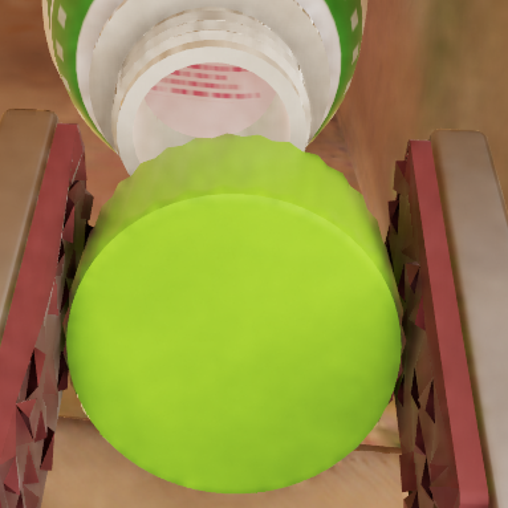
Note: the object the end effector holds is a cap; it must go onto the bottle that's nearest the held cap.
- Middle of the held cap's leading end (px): (235, 281)
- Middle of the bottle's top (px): (211, 135)
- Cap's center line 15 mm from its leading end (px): (233, 347)
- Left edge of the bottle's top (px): (116, 141)
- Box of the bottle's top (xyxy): [117, 47, 306, 216]
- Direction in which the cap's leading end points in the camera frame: [0.04, -0.35, 0.94]
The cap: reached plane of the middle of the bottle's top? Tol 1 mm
No
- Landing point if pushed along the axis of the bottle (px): (225, 136)
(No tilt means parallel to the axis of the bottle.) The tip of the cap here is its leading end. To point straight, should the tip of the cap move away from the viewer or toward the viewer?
toward
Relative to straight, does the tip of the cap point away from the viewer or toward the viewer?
away
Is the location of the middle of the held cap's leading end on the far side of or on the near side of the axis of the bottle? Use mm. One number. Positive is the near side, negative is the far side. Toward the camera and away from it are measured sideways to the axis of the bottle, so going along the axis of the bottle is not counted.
0
